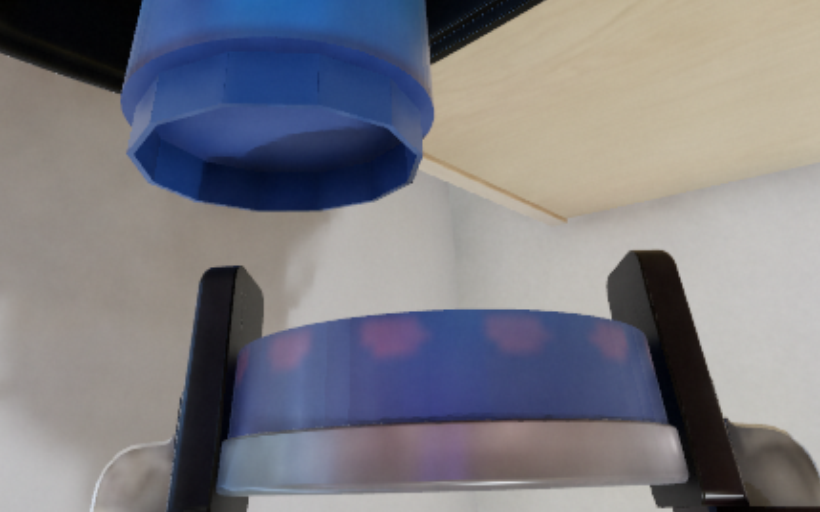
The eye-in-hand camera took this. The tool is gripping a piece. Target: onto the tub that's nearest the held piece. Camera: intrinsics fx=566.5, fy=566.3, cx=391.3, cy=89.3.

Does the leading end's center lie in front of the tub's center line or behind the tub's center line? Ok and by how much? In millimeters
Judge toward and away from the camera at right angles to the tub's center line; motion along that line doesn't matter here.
9.7 mm in front
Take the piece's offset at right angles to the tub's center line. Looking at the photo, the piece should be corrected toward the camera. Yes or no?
No
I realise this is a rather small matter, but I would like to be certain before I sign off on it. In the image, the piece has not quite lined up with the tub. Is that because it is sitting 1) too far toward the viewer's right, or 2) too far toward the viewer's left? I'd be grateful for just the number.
1
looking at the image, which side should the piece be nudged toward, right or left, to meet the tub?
left
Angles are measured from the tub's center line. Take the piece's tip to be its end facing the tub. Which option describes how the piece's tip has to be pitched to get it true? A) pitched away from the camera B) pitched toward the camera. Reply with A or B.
B
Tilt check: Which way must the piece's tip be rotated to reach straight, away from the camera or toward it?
The tip must be rotated 5° toward the camera.
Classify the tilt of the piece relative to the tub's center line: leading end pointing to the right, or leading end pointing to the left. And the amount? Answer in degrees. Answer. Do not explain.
1° right
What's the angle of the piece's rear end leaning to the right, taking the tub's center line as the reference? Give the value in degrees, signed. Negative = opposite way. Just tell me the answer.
-1
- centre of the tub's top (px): (281, 170)
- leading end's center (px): (438, 357)
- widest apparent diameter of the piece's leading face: 408 px
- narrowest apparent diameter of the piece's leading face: 75 px
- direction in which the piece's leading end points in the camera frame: [-0.02, -0.82, 0.57]
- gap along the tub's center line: 41.5 mm
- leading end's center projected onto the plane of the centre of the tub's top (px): (424, 152)
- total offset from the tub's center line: 33.9 mm
